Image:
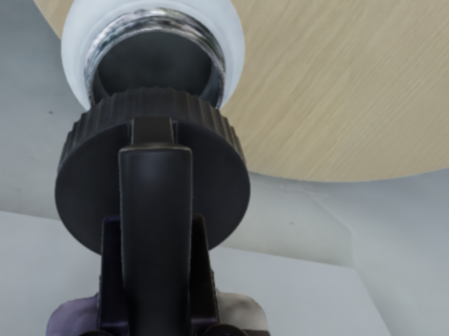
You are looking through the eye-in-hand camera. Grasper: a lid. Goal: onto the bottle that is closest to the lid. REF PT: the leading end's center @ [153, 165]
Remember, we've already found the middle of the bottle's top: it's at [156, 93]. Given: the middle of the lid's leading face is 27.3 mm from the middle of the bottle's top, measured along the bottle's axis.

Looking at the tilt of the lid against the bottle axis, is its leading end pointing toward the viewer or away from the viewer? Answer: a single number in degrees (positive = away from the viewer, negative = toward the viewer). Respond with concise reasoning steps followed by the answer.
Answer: If it were straight, the lid would be seen about 38° from end-on
It's seen about 38° from end-on
Its tail end leans 38 - 38 = 0°
So: 0
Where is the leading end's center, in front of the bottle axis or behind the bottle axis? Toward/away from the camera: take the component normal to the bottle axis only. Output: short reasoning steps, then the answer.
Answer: Leading end at [153, 165], bottle at [156, 93]
Gap along the axis ≈ 27.3 mm
Pushed straight on, it lands at [151, 127]
Its miss has a component of 33.3 px away from the viewer
Scale that way ≈ 2.0 px/mm
Offset = 33.3 / 2.0 = 16.6 mm
So: behind
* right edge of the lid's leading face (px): [241, 160]
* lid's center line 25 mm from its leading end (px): [154, 210]
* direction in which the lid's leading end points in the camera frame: [-0.06, -0.54, 0.84]
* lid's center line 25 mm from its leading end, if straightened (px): [154, 210]
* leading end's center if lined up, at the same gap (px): [159, 128]
